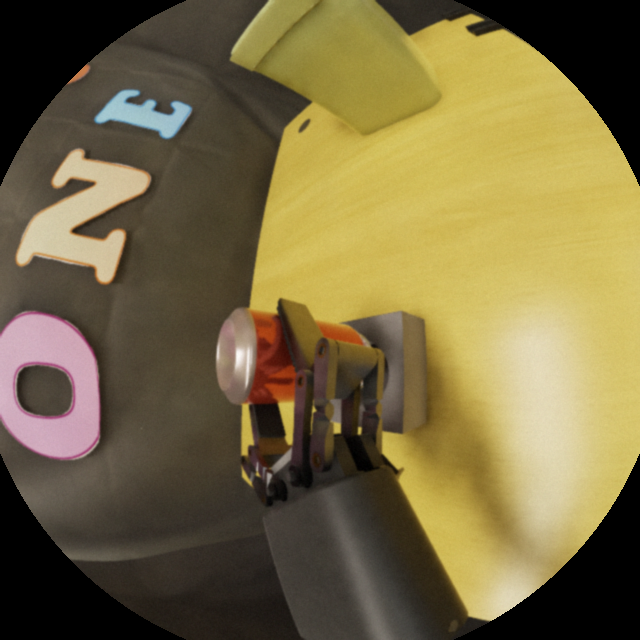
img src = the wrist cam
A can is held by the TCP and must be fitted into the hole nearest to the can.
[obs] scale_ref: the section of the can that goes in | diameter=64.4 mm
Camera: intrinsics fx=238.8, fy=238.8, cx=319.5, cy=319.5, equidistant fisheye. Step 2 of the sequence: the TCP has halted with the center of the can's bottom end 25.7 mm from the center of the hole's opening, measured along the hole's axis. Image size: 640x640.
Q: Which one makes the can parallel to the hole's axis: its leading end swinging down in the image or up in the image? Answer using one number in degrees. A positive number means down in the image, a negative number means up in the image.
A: 0

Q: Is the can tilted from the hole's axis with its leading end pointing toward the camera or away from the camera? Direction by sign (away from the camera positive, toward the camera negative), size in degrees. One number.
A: -4

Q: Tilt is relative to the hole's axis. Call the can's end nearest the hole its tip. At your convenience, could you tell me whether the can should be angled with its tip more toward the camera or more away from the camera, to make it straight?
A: Away

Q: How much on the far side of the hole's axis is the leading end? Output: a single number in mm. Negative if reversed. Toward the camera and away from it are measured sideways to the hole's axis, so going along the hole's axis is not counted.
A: -9.7

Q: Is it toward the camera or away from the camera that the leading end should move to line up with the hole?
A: Away
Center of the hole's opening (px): [360, 373]
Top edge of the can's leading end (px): [351, 332]
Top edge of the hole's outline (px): [360, 340]
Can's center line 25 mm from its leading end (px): [330, 360]
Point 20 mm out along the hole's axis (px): [347, 373]
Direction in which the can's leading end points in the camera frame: [0.79, 0.14, 0.60]
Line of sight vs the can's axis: 44°
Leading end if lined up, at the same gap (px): [343, 373]
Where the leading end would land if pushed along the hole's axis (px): [368, 362]
